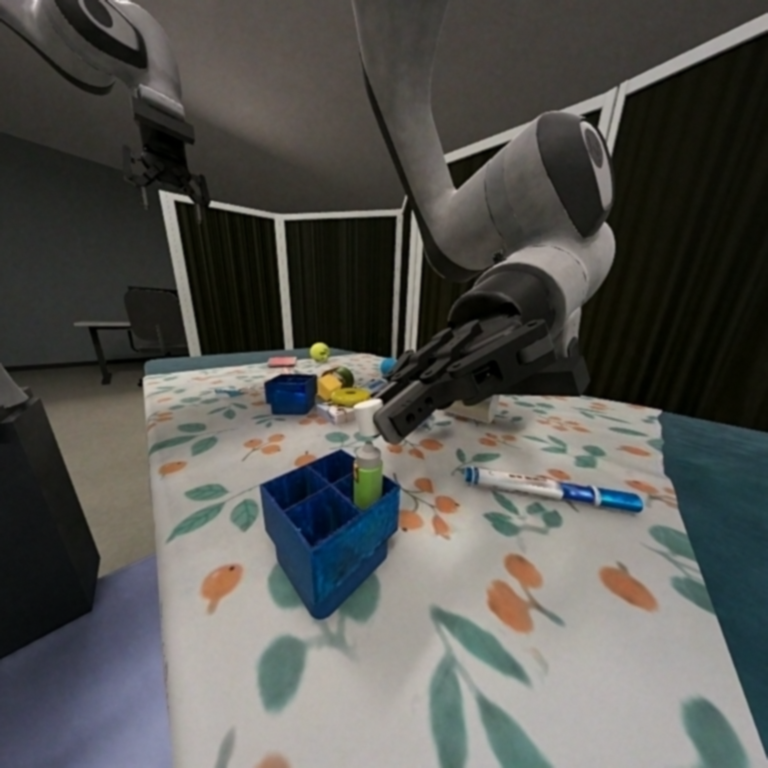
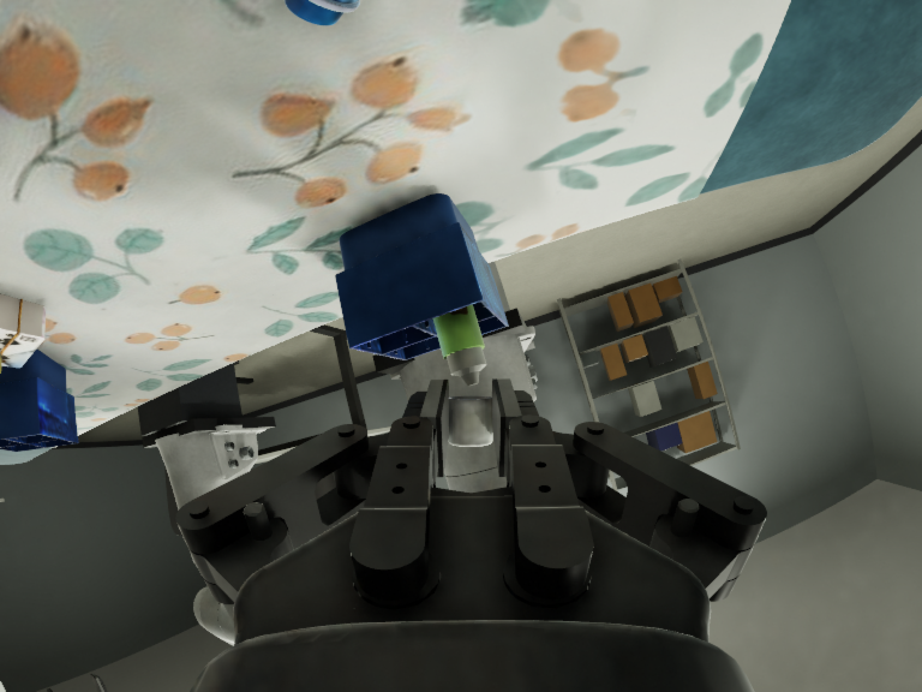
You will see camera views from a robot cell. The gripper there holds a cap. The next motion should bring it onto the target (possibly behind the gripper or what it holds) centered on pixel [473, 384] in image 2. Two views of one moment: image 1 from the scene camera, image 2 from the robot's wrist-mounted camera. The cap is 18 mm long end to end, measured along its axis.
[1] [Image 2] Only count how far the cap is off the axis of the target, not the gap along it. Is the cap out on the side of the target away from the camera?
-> No
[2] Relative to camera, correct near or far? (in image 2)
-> Far
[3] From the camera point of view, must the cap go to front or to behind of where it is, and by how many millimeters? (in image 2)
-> To behind, 5 mm
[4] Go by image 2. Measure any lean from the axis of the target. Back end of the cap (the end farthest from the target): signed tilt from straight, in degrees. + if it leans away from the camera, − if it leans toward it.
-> 8°
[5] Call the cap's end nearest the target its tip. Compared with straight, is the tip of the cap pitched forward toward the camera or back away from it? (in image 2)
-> The tip is pitched forward toward the camera.
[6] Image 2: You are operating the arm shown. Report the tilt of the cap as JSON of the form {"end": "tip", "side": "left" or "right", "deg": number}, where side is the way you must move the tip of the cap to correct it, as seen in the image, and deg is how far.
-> {"end": "tip", "side": "left", "deg": 15}
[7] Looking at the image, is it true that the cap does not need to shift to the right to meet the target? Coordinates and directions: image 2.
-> No
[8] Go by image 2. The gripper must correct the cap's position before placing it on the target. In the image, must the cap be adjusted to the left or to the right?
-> To the right
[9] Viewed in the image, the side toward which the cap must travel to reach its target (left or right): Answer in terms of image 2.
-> Right
